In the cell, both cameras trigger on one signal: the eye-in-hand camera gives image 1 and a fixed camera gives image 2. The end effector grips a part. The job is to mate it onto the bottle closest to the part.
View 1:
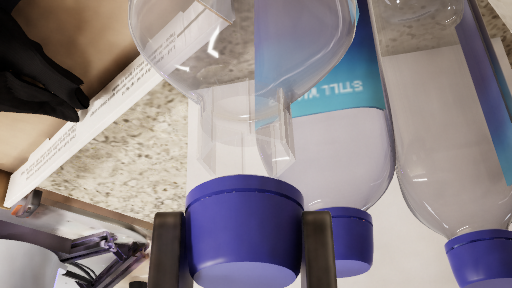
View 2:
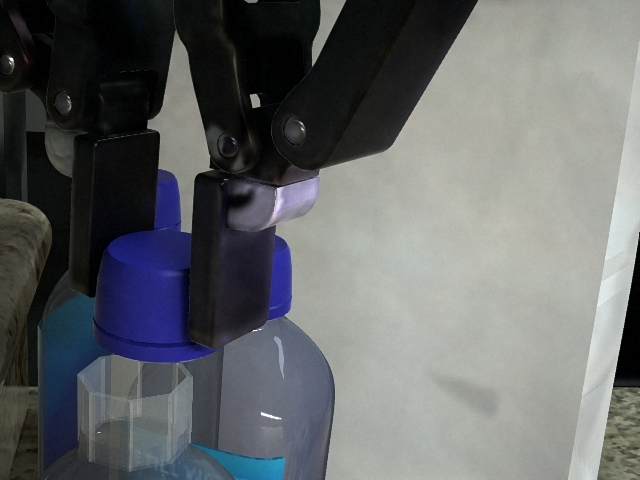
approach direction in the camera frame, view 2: [-0.07, 0.95, 0.32]
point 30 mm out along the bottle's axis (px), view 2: (137, 252)
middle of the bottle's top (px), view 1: (246, 160)
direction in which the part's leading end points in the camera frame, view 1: [-0.01, -0.84, 0.54]
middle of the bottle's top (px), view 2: (135, 375)
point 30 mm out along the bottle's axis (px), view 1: (249, 272)
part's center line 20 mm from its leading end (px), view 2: (164, 255)
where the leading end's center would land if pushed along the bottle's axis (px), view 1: (244, 174)
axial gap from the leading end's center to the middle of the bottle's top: 8.0 mm
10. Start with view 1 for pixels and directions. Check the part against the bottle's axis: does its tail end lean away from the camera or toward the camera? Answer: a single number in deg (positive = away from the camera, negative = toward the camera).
-1
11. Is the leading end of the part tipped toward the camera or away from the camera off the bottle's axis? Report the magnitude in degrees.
away, 1°
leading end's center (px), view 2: (162, 335)
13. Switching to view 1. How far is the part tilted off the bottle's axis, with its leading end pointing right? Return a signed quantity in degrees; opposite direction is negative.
1
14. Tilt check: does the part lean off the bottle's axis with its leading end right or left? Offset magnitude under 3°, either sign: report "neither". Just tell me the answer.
neither
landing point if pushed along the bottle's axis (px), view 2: (161, 366)
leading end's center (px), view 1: (244, 200)
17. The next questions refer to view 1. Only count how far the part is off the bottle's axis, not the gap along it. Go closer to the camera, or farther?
Closer.
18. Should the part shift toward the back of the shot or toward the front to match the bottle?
Toward the front
